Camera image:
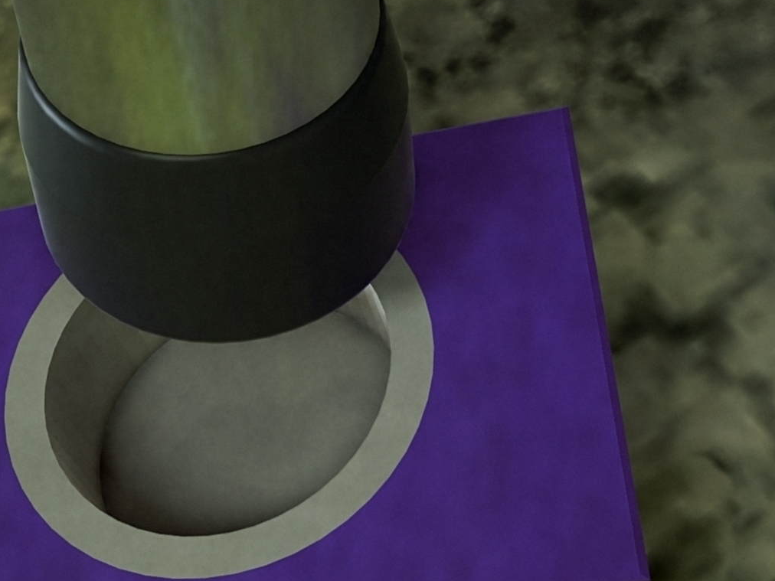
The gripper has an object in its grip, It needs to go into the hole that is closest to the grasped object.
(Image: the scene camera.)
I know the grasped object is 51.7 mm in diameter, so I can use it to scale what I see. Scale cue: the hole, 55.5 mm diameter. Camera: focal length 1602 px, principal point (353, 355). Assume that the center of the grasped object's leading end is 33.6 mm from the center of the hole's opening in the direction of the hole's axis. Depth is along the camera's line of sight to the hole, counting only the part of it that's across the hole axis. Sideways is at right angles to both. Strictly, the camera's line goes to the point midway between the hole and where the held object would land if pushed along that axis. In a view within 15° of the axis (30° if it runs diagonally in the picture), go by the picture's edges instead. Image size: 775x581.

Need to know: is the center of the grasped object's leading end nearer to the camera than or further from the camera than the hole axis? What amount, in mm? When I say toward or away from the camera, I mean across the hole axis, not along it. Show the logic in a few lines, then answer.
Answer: Leading end at (228, 192), hole at (214, 370)
Gap along the axis ≈ 33.6 mm
Pushed straight in, it lands at (286, 315)
Its miss has a component of 15.5 px further from the camera
Scale that way ≈ 5.33 px/mm
Offset = 15.5 / 5.33 = 2.9 mm
=> 2.9 mm further

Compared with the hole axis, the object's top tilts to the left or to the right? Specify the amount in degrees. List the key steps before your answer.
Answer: Leading end at (228, 192)
30 mm back along its center line: (205, 40)
If it were straight, that would be at (162, 51)
The difference has a component of 43.1 px to the right
At about 8.13 px/mm, that's 43.1 / 8.13 = 5.3 mm
Its top leans asin(5.3 / 30) = 10° that way, so its leading end points to the left
=> 10° right

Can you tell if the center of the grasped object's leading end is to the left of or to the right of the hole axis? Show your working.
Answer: Leading end at (228, 192), hole at (214, 370)
Gap along the axis ≈ 33.6 mm
Pushed straight in, it lands at (286, 315)
Its miss has a component of 89.3 px to the right
Scale that way ≈ 6.43 px/mm
Offset = 89.3 / 6.43 = 13.9 mm
=> Right
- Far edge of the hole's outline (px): (151, 244)
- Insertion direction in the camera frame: [0.20, 0.49, 0.85]
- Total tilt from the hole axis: 10°
